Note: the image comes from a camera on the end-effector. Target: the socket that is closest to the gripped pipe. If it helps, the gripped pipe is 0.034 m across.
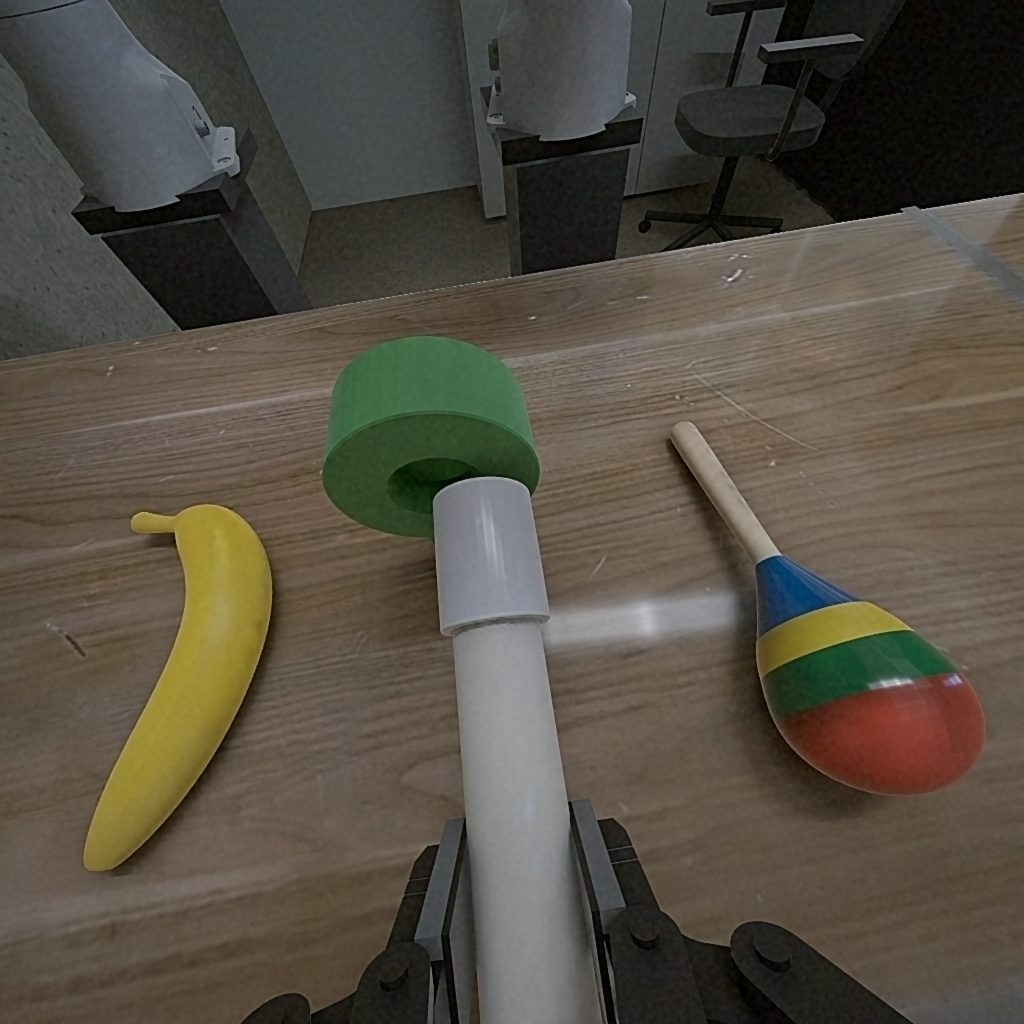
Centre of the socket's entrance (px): [437, 488]
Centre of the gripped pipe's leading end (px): [481, 499]
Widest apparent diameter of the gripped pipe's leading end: 97 px
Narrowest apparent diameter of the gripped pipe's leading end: 42 px
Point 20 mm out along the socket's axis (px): [440, 538]
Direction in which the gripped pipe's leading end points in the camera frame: [-0.13, -0.91, 0.40]
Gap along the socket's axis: 6.8 mm
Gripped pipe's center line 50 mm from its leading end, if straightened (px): [500, 644]
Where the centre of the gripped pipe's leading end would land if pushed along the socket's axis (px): [479, 484]
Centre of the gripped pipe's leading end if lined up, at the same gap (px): [438, 504]
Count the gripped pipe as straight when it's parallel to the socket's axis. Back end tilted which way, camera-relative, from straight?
Away from the camera.
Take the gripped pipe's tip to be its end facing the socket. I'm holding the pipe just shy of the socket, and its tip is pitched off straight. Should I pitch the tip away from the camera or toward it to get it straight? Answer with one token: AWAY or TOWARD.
AWAY
